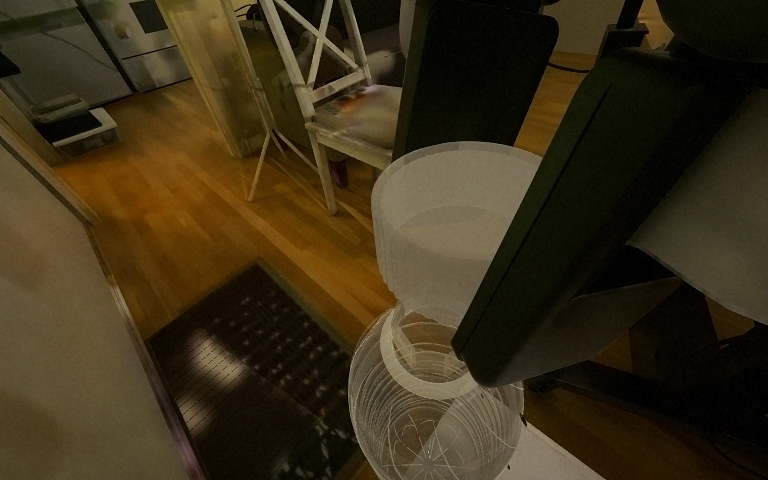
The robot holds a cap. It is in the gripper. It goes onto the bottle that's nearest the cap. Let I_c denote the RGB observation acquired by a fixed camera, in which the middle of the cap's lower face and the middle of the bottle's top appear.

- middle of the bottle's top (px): (435, 316)
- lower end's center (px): (462, 252)
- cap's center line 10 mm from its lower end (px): (468, 205)
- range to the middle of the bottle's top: 8.4 cm
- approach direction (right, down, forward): [0.09, 0.72, 0.69]
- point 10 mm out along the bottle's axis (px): (437, 293)
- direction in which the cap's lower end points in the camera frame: [0.08, 0.72, 0.69]
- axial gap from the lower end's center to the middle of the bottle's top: 32.5 mm
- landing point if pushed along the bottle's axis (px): (450, 344)
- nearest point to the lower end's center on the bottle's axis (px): (440, 222)
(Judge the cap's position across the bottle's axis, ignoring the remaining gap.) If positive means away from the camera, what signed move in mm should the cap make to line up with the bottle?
+7.2 mm
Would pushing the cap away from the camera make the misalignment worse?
No
